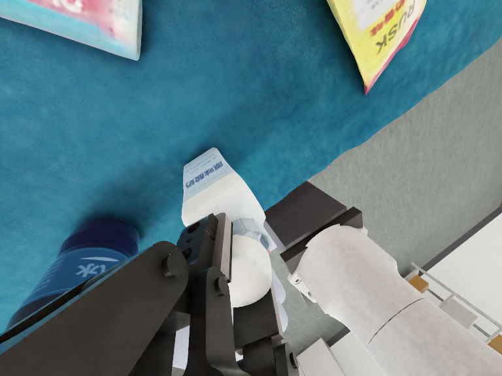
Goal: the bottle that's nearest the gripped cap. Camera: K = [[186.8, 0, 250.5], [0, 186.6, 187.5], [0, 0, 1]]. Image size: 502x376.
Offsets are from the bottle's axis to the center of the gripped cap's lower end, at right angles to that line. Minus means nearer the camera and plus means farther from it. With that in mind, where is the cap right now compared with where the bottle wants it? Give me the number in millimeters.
-5 mm
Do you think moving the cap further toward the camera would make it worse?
Yes
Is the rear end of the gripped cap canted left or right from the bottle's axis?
left
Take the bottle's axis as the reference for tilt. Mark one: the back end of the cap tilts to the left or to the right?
left
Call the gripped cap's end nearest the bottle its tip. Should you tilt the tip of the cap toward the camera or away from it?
toward
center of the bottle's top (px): (245, 251)
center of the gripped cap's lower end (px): (234, 260)
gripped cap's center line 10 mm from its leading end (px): (233, 276)
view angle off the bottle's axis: 49.3 degrees
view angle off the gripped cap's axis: 46.5 degrees
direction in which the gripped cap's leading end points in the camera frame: [-0.04, -0.43, 0.90]
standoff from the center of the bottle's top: 6 mm
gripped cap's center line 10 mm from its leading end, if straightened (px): (240, 275)
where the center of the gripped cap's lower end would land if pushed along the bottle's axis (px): (231, 252)
